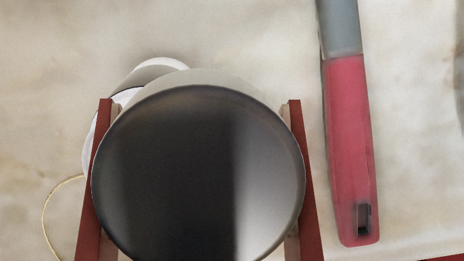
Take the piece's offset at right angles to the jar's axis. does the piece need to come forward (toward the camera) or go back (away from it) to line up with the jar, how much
back, 18.2 mm

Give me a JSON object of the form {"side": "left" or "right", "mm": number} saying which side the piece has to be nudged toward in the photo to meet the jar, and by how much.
{"side": "left", "mm": 17.9}

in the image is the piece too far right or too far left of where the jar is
too far right

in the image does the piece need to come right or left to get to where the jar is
left
